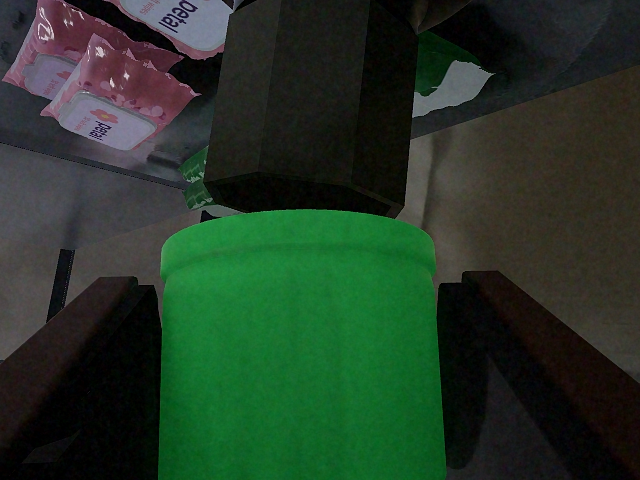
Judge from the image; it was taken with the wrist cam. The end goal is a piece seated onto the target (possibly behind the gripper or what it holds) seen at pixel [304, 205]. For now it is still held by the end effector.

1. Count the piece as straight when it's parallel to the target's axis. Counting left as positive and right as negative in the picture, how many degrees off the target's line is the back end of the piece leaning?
-8°
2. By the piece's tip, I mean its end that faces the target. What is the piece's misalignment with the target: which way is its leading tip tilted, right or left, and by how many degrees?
Left, 8 degrees
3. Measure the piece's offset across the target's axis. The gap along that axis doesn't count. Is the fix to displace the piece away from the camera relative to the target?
Yes
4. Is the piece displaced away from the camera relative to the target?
No
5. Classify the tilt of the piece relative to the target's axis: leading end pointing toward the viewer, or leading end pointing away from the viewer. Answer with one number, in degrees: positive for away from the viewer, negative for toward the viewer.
7
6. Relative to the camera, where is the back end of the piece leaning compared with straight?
Toward the camera
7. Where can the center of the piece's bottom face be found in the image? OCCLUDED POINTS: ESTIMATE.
(299, 254)
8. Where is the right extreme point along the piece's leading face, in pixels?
(429, 252)
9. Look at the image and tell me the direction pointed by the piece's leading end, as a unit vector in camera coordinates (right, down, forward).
[-0.03, -0.96, 0.29]
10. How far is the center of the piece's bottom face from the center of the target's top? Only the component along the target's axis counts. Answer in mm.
6.6 mm
